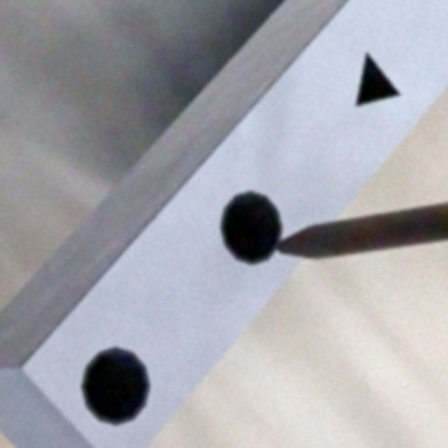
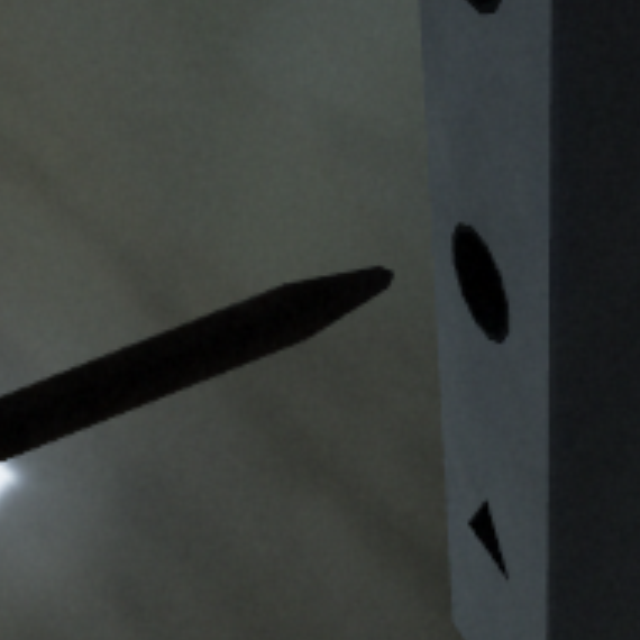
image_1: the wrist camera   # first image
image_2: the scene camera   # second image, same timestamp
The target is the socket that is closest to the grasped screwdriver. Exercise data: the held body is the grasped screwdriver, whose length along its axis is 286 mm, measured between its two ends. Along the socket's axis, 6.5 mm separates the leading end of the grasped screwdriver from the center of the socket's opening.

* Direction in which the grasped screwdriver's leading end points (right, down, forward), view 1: [-0.63, 0.12, 0.77]
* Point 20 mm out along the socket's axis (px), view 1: (329, 216)
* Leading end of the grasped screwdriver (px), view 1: (278, 247)
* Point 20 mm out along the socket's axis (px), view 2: (261, 365)
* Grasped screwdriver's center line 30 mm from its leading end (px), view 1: (412, 226)
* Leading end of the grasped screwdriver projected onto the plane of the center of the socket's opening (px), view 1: (254, 251)
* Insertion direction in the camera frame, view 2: [0.92, -0.36, 0.16]
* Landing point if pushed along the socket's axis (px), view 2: (465, 246)
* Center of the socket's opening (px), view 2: (480, 283)
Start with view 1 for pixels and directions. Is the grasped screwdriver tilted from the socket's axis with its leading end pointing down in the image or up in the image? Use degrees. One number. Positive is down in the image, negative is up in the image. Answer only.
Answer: 0.8
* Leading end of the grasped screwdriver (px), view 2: (395, 272)
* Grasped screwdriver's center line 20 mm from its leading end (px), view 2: (173, 360)
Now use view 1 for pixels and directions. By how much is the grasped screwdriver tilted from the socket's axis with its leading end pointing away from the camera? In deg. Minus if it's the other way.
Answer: -3.2
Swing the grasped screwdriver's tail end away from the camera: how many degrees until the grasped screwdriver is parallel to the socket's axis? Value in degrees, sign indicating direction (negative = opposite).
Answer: -3.2
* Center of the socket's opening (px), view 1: (251, 227)
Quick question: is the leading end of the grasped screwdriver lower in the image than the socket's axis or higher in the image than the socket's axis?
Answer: Lower
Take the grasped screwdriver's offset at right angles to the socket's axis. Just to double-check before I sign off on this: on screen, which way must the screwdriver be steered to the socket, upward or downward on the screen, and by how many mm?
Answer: Upward, 3.4 mm
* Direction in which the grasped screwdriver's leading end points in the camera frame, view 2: [0.92, -0.38, 0.10]
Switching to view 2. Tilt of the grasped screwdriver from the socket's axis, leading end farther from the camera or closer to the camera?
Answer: Closer
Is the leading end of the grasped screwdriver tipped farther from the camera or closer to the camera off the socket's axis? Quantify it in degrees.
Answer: Closer, 3.0°
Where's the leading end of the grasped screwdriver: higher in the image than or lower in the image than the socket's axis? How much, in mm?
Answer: Higher, 3.3 mm
